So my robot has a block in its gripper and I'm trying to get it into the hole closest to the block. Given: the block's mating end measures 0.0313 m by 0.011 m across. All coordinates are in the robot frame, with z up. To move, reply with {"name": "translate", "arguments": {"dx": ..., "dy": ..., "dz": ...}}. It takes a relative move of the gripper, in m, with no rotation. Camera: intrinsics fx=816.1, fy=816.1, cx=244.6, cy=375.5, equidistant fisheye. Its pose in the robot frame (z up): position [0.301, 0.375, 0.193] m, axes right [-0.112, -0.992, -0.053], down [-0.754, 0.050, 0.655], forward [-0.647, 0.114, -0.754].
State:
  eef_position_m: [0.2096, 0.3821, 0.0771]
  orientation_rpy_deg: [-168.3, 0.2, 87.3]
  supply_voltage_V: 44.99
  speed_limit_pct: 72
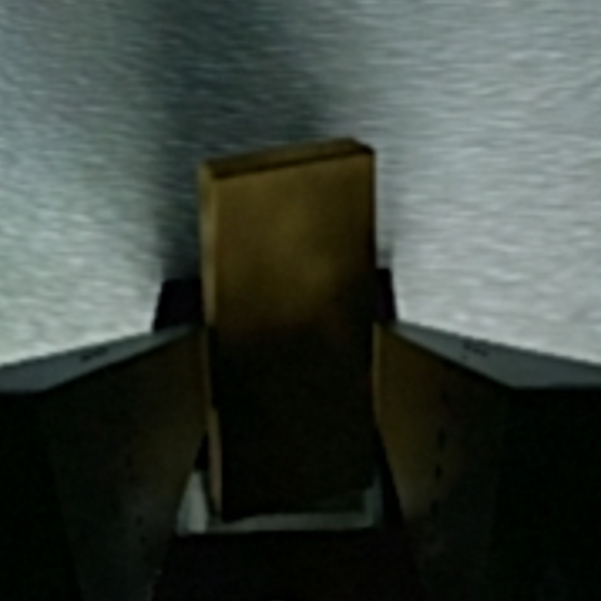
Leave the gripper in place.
{"name": "translate", "arguments": {"dx": 0.0000, "dy": 0.0000, "dz": 0.0000}}
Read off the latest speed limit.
72%
